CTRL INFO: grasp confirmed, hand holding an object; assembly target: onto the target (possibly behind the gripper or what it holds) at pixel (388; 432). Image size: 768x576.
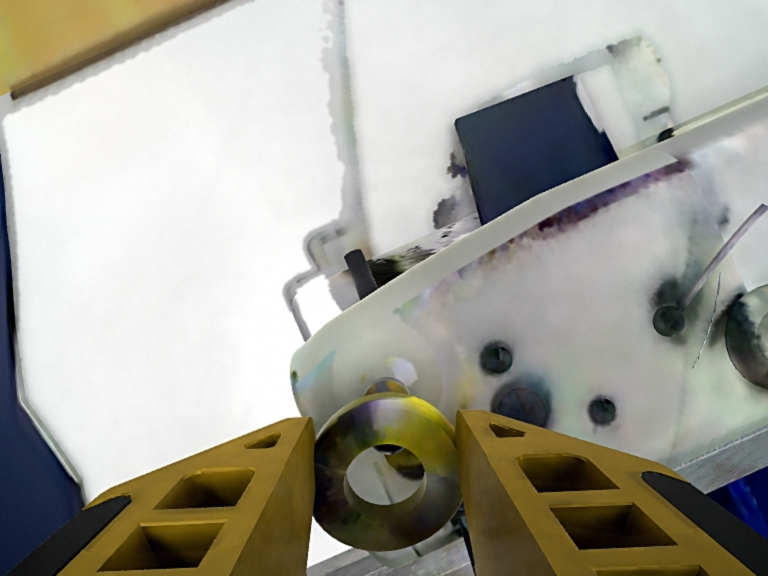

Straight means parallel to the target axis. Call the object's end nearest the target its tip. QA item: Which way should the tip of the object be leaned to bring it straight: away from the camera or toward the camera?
The tip should be leaned 11.4° away from the camera.

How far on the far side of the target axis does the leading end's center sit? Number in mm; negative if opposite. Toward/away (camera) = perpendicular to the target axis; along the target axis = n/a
5

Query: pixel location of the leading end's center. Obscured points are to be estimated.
(383, 467)

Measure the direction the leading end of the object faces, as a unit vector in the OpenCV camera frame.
[-0.01, -0.16, 0.99]

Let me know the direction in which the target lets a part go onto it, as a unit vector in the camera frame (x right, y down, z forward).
[0.00, 0.04, 1.00]

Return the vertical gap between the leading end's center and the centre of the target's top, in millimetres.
9 mm

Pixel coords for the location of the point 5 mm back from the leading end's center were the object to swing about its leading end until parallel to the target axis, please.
(383, 476)

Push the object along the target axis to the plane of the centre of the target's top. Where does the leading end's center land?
(383, 454)
